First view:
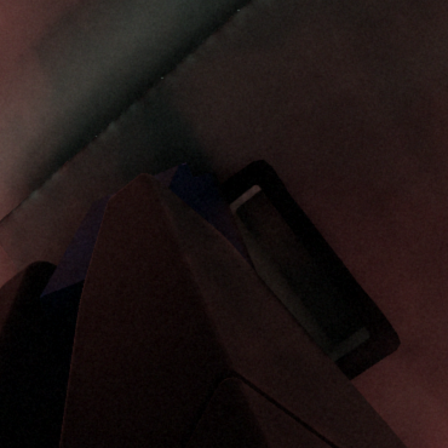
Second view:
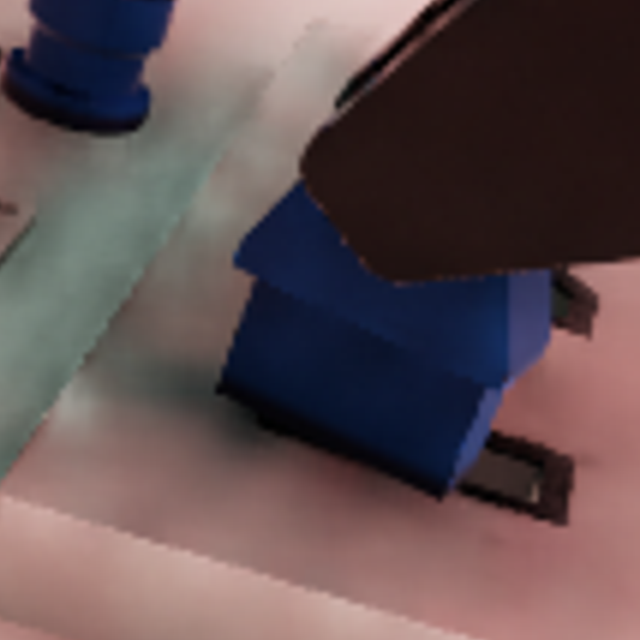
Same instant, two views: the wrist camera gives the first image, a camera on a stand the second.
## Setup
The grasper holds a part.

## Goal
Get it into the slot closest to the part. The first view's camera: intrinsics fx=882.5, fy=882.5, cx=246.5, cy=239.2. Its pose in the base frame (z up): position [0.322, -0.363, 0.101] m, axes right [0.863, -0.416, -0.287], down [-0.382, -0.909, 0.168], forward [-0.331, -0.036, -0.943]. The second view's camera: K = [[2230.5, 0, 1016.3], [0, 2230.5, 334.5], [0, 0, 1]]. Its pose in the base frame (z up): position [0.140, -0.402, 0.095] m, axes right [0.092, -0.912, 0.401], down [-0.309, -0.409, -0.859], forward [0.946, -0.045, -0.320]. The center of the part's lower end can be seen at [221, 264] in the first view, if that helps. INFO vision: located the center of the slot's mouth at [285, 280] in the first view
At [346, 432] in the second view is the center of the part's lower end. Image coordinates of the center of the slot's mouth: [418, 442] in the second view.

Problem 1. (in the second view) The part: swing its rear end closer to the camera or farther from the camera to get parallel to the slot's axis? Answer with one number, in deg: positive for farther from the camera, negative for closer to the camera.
0
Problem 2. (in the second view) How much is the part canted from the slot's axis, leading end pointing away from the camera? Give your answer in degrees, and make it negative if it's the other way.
0
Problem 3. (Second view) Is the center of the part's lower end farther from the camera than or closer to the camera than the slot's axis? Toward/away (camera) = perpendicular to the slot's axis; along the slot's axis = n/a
Closer
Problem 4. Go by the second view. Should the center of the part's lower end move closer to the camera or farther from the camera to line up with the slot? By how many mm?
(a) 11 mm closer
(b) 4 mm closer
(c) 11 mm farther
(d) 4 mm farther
d
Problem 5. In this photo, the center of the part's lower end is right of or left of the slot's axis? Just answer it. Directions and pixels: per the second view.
Left
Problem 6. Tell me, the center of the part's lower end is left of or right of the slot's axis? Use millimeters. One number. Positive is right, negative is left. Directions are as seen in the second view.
-5
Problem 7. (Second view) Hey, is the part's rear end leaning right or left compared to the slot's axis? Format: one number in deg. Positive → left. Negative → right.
-1
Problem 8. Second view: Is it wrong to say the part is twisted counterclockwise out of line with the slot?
Yes
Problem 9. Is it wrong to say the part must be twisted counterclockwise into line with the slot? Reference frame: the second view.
No
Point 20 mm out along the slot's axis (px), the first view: [225, 332]
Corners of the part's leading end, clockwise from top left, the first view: [160, 193], [214, 170], [283, 336], [228, 354]
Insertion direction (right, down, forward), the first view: [0.29, -0.17, 0.94]
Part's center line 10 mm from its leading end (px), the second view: [390, 316]
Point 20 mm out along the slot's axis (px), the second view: [504, 212]
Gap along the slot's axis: 1 mm
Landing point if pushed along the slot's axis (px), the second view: [341, 444]
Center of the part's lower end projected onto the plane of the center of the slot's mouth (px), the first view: [224, 262]
